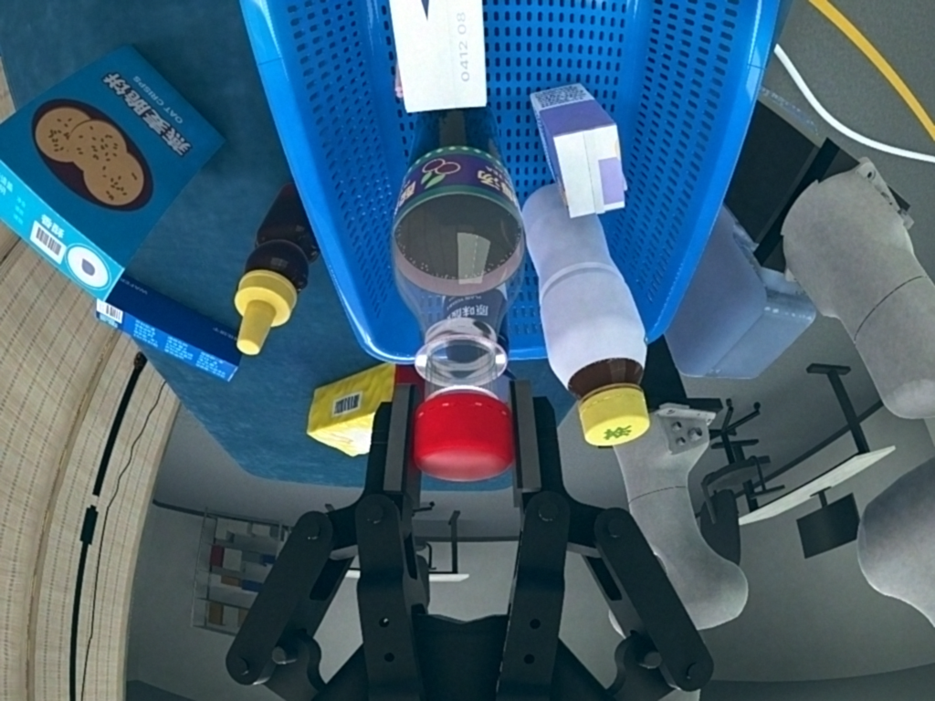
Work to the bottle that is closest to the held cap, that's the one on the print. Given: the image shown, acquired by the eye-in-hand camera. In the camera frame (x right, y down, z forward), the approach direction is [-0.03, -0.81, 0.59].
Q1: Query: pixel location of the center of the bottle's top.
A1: (462, 405)
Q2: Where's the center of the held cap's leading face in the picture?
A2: (463, 417)
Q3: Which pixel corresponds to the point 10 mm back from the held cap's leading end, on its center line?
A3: (463, 445)
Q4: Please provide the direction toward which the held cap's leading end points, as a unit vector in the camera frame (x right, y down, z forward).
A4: [-0.01, -0.79, 0.62]
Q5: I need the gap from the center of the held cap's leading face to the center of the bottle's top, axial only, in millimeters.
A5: 6.1
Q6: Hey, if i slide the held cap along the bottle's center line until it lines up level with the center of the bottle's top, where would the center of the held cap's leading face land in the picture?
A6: (462, 400)
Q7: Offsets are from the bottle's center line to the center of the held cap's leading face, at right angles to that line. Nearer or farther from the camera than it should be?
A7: nearer
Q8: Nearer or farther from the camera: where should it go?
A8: farther
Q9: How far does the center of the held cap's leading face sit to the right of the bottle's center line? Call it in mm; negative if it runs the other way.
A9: 0.3
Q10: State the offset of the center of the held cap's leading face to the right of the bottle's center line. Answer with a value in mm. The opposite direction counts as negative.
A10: 0.3
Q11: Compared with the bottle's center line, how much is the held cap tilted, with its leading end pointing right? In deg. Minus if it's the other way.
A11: 1
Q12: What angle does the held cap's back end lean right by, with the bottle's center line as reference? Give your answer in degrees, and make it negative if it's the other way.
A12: -1
